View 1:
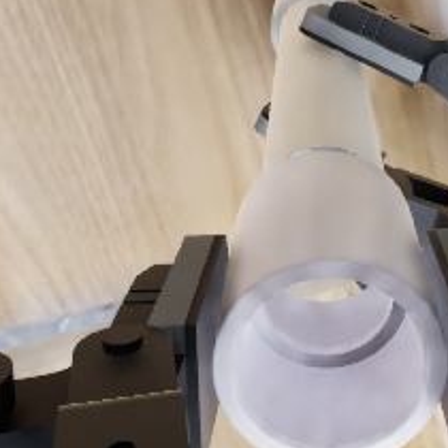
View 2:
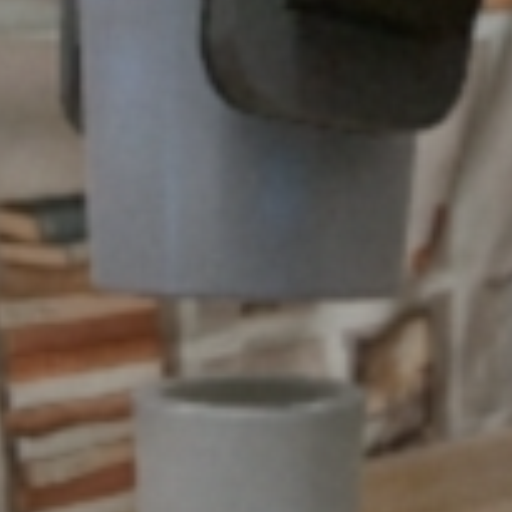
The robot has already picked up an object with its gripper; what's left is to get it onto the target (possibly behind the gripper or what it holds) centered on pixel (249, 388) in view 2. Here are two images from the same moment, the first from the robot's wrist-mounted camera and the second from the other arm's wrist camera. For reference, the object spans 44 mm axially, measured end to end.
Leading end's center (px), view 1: (324, 234)
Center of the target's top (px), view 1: (324, 209)
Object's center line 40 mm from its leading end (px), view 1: (329, 353)
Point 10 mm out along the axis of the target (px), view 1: (325, 232)
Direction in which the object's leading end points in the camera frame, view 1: [-0.02, -0.23, 0.97]
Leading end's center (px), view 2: (247, 290)
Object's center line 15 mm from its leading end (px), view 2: (250, 135)
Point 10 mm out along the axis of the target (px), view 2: (248, 296)
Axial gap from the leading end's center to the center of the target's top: 1.06 cm
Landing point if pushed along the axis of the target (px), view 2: (247, 388)
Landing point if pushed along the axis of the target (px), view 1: (323, 209)
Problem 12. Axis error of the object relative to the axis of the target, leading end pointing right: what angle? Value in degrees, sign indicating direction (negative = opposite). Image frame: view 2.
-2
